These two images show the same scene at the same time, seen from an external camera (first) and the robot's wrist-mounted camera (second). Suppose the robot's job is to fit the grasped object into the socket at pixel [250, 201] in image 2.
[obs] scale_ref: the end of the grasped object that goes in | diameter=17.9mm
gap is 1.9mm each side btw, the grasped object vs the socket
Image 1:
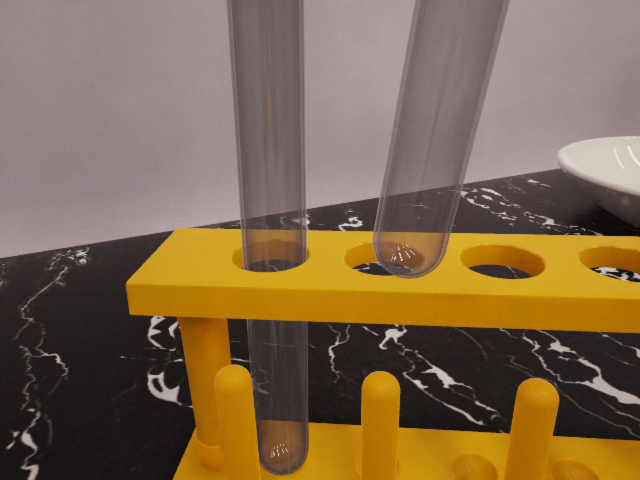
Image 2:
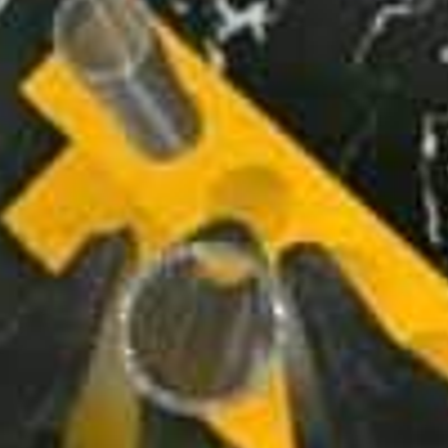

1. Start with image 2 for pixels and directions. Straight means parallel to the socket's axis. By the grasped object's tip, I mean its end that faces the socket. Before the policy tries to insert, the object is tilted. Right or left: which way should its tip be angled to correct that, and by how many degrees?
Right, 4 degrees

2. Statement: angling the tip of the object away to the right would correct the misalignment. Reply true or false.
true

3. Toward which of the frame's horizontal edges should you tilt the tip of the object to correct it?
Toward the bottom edge

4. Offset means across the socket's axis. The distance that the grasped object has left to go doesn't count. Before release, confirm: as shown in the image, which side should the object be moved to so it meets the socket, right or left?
Right

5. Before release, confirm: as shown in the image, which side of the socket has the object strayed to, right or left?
Left

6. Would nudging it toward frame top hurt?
No

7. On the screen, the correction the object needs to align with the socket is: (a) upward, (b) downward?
(a) upward

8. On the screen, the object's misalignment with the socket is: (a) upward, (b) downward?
(b) downward
